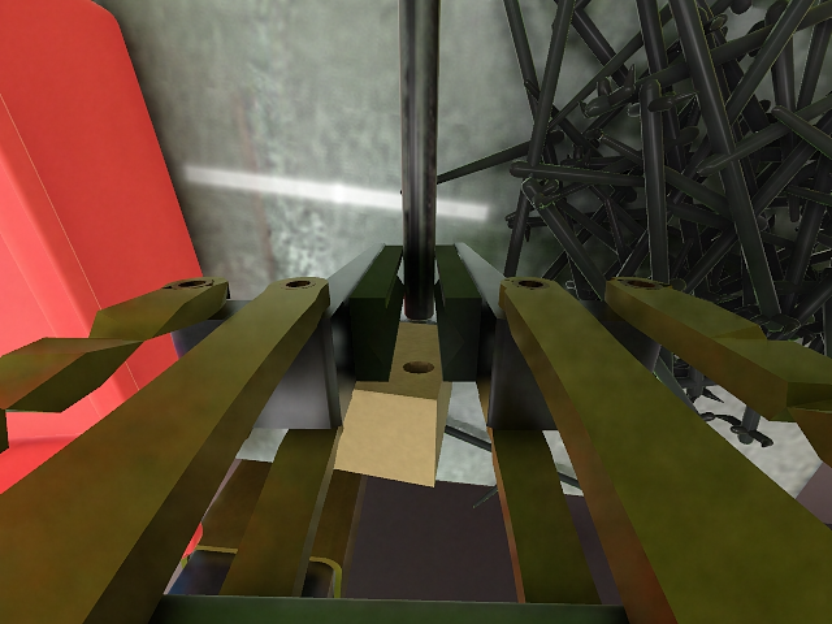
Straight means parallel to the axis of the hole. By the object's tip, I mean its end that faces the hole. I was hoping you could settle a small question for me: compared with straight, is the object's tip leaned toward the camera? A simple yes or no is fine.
No
